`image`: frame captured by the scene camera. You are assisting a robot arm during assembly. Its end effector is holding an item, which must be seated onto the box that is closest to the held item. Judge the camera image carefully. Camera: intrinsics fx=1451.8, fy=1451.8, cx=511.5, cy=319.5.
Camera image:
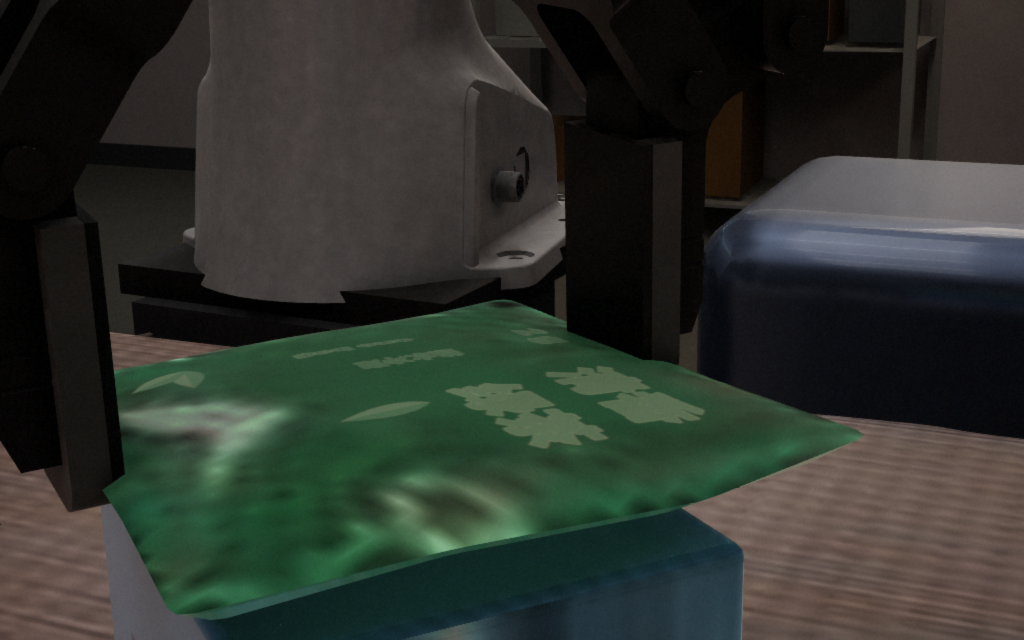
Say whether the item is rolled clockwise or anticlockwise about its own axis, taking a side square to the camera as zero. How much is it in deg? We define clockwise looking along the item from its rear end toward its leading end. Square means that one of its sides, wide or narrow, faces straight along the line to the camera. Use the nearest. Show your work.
Across its leading end, its midline runs from (100, 497) to (659, 381)
Square to the camera, that would run from (99, 459) to (699, 410)
So it's rolled about 21° anticlockwise
=> Anticlockwise, 21°
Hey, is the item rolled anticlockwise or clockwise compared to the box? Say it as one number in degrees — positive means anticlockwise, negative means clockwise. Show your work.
Across its leading end, its midline runs from (100, 497) to (659, 381)
Matched to the box, that would run from (100, 498) to (658, 381)
So it's rolled about 0°
=> 0
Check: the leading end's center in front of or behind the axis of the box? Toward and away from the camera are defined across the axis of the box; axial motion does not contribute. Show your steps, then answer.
Leading end at (404, 434), box at (390, 490)
Gap along the axis ≈ 10.1 mm
Pushed straight on, it lands at (407, 501)
Its miss has a component of 12.2 px toward the viewer
Scale that way ≈ 2.73 px/mm
Offset = 12.2 / 2.73 = 4.5 mm
=> In front
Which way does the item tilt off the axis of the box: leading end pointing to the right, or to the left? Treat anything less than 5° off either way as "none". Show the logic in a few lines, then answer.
Leading end at (404, 434)
10 mm back along its center line: (399, 365)
If it were straight, that would be at (401, 366)
The difference has a component of 2.4 px to the left
At about 7.29 px/mm, that's 2.4 / 7.29 = 0.3 mm
Its rear end leans asin(0.3 / 10) = 2° that way, so its leading end points to the right
=> none
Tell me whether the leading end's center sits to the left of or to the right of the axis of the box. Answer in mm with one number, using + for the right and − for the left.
+2.4
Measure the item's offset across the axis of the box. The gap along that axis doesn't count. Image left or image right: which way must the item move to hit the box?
Image left
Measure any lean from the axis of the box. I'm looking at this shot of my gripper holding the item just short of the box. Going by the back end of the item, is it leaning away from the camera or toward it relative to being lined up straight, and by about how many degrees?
Away from the camera, 2°
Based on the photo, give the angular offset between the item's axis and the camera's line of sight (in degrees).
71°
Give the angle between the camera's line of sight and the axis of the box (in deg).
67°
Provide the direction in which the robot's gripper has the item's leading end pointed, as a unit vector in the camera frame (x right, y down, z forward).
[0.05, 0.97, 0.25]
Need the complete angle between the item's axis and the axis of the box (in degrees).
3°
